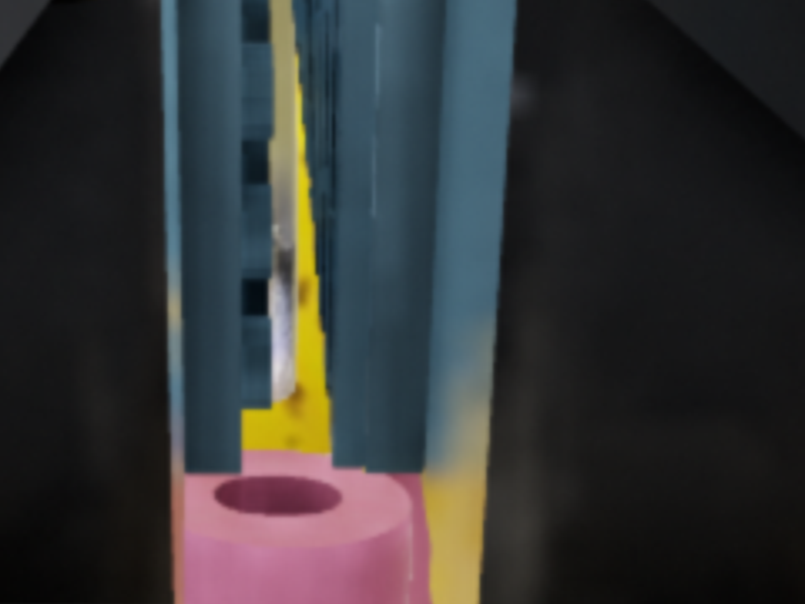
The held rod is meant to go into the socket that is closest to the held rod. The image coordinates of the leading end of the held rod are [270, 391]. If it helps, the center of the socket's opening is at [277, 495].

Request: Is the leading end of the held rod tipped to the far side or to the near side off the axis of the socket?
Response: far side

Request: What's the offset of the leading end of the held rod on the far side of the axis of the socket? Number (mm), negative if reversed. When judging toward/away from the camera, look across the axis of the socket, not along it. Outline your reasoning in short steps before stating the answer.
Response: Leading end at [270, 391], socket at [277, 495]
Gap along the axis ≈ 9.0 mm
Pushed straight in, it lands at [267, 515]
Its miss has a component of 20.1 px to the near side
Scale that way ≈ 5.3 px/mm
Offset = 20.1 / 5.3 = 3.8 mm
So: -3.8

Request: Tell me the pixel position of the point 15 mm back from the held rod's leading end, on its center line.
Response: [274, 198]

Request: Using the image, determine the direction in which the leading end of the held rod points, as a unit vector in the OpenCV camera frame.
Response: [0.02, 0.91, 0.42]

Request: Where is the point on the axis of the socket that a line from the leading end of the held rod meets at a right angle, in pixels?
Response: [280, 374]
